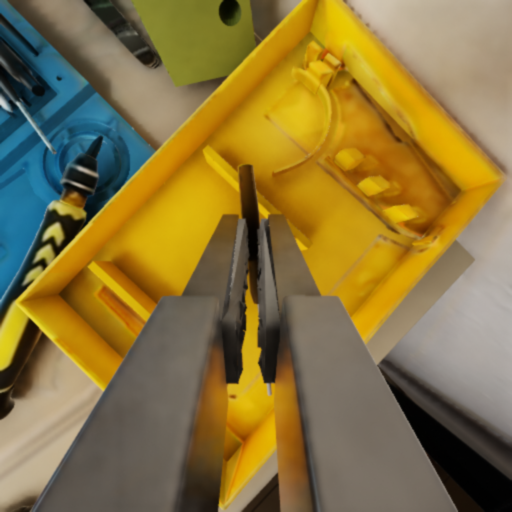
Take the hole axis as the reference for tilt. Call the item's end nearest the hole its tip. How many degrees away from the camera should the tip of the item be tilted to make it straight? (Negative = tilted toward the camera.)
25.1°

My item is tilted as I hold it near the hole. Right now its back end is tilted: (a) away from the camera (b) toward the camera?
a

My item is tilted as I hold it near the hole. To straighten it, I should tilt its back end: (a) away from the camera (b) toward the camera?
b

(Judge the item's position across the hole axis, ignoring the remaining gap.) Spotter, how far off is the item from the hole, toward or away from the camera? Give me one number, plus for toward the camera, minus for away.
+3.0 mm

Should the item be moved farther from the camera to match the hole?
Yes
